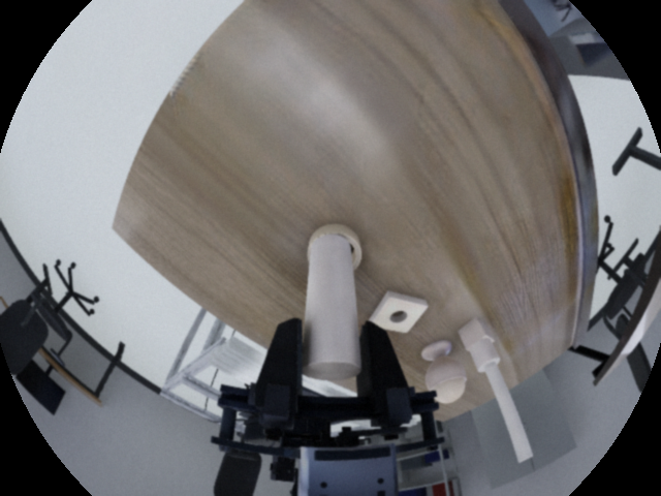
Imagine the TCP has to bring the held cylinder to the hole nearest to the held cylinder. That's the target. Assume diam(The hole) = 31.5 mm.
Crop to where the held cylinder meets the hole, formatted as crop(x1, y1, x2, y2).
crop(220, 190, 420, 390)
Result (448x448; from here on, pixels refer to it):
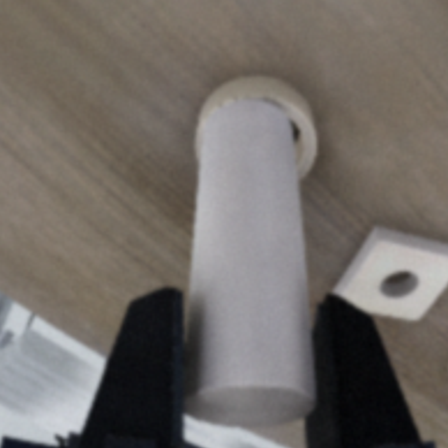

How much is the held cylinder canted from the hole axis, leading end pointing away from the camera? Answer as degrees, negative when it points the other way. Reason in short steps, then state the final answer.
If it were straight, the held cylinder would be seen about 32° from end-on
It's seen about 41° from end-on
Its tail end leans 41 - 32 = 9° away from the camera, so its leading end points toward the camera
Answer: -9

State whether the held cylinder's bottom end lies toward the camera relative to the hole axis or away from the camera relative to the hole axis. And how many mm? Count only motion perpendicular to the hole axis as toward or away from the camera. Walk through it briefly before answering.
Leading end at (248, 134), hole at (256, 150)
Gap along the axis ≈ 2.5 mm
Pushed straight in, it lands at (248, 130)
Its miss has a component of 19.5 px toward the camera
Scale that way ≈ 2.56 px/mm
Offset = 19.5 / 2.56 = 7.6 mm
Answer: Toward, 7.6 mm
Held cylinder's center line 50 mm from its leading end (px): (249, 262)
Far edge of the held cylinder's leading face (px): (247, 167)
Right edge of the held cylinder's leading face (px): (292, 134)
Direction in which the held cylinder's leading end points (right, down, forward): [-0.01, -0.65, 0.76]
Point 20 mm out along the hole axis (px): (256, 186)
